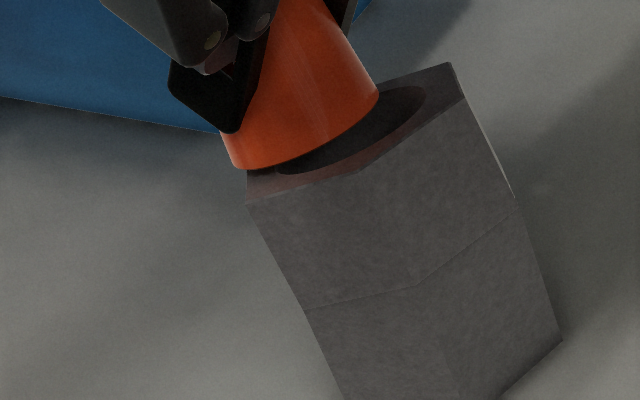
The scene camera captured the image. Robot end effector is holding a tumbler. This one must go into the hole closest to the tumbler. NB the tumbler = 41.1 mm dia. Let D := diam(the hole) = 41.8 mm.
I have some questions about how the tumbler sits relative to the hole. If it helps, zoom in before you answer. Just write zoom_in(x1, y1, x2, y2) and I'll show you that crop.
zoom_in(150, 0, 540, 390)
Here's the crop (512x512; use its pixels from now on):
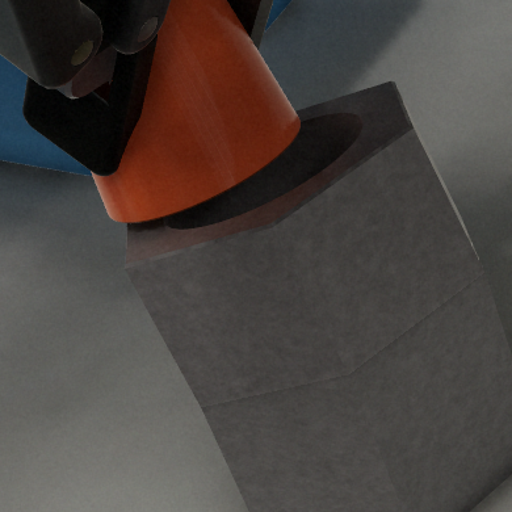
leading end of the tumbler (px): (204, 168)
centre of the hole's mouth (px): (262, 169)
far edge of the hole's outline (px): (247, 144)
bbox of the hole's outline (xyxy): [163, 112, 362, 229]
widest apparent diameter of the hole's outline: 223 px
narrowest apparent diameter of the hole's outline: 61 px
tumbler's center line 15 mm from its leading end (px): (170, 100)
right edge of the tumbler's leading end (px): (300, 120)
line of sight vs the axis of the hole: 74.3°
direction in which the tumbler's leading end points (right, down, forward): [0.43, 0.84, 0.32]
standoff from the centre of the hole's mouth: 2 mm
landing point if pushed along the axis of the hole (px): (209, 178)
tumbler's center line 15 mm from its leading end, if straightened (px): (168, 100)
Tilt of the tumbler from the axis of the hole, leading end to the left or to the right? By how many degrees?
1.1° left
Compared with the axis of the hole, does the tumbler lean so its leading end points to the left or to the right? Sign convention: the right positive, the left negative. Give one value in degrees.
-1.1
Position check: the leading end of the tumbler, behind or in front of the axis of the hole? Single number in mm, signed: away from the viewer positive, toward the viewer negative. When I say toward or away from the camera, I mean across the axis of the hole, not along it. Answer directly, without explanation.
12
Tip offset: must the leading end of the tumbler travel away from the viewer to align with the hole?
no
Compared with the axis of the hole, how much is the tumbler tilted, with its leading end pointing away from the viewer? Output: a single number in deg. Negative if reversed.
1.5
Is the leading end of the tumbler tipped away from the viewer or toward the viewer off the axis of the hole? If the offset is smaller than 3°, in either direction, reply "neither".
neither
